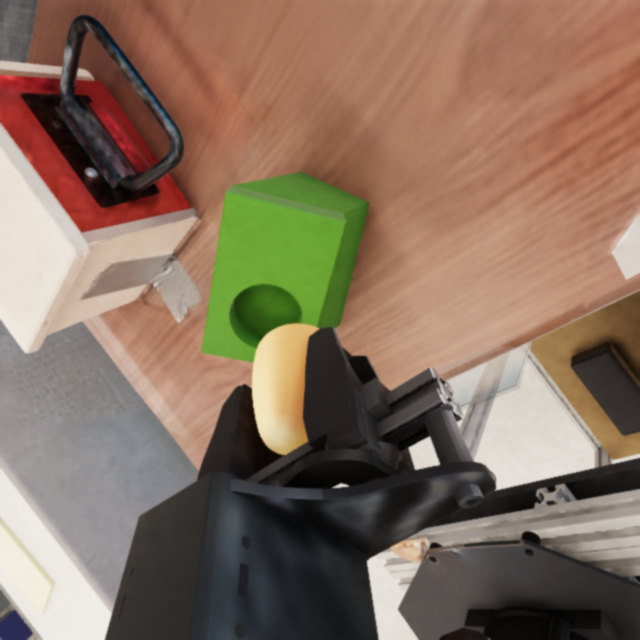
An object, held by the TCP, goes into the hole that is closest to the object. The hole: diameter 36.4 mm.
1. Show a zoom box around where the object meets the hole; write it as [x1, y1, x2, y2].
[140, 230, 460, 550]
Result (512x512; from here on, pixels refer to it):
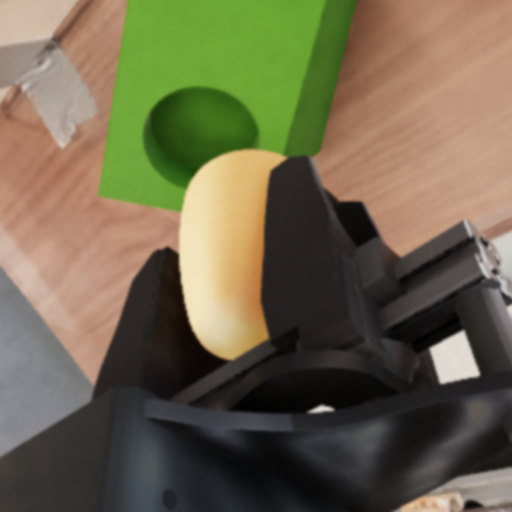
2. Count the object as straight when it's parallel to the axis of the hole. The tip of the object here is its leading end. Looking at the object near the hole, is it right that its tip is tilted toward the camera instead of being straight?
Yes
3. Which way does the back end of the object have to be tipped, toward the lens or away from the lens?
Toward the lens
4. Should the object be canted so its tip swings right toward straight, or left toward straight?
Left
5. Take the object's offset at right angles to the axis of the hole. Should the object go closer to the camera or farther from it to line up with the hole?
Farther
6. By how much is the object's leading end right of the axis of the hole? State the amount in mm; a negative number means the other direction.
16.7
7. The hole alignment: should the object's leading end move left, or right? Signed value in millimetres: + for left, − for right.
16.7
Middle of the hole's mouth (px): (201, 140)
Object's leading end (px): (256, 209)
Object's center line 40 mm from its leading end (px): (234, 328)
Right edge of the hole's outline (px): (259, 146)
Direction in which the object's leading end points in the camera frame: [0.06, -0.48, 0.88]
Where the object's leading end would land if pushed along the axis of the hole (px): (256, 126)
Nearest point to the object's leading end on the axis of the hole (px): (186, 227)
